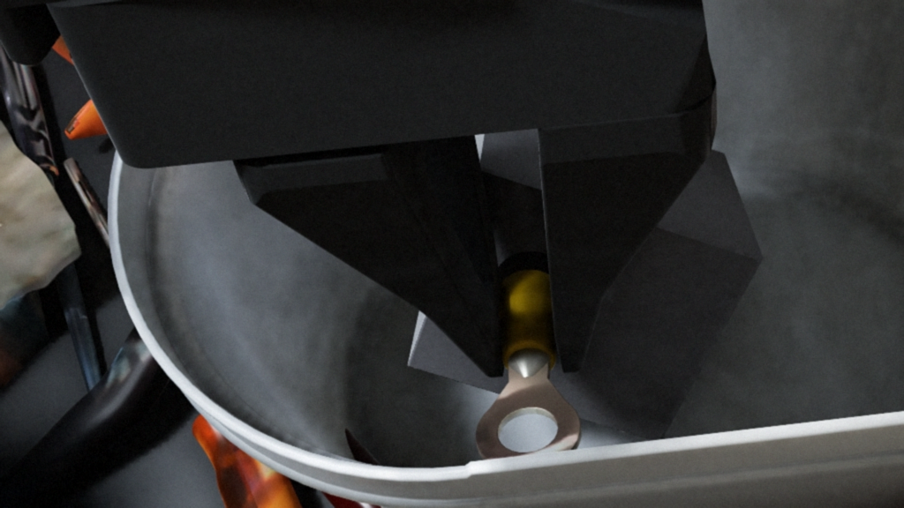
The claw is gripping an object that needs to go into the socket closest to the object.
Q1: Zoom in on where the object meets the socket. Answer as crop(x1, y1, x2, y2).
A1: crop(360, 100, 700, 440)
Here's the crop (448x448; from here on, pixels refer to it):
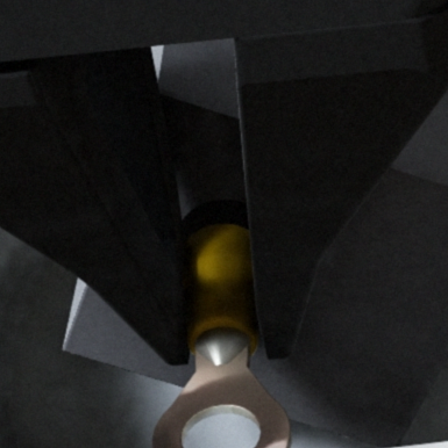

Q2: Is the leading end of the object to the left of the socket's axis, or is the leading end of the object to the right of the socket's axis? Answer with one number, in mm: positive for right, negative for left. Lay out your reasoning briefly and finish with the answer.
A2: Leading end at (223, 255), socket at (225, 242)
Gap along the axis ≈ 7.8 mm
Pushed straight in, it lands at (224, 228)
Its miss has a component of 1.3 px left
Scale that way ≈ 6.64 px/mm
Offset = 1.3 / 6.64 = 0.2 mm
So: -0.2

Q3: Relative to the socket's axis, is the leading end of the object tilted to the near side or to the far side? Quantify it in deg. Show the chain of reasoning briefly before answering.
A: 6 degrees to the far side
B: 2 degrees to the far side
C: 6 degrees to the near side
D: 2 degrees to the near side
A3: Leading end at (223, 255)
30 mm back along its center line: (222, 402)
If it were straight, that would be at (219, 382)
The difference has a component of 20.8 px to the far side
At about 6.3 px/mm, that's 20.8 / 6.3 = 3.3 mm
Its tail end leans asin(3.3 / 30) = 6° that way, so its leading end points to the near side
So: C

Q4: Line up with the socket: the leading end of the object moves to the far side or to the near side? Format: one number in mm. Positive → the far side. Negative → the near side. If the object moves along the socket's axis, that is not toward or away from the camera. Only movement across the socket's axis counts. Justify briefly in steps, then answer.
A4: Leading end at (223, 255), socket at (225, 242)
Gap along the axis ≈ 7.8 mm
Pushed straight in, it lands at (224, 228)
Its miss has a component of 14.4 px to the near side
Scale that way ≈ 5.65 px/mm
Offset = 14.4 / 5.65 = 2.5 mm
So: 2.5

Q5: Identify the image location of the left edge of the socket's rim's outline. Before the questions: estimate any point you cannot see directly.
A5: (175, 240)

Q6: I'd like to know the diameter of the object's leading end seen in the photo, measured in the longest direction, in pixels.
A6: 85 px

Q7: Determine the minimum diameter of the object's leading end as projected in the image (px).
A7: 66 px

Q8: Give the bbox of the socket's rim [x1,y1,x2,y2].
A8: [175, 199, 276, 284]

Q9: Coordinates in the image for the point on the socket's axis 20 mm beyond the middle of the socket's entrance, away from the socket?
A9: (223, 318)

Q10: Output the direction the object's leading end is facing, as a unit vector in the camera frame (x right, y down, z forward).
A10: [0.07, -0.59, 0.81]
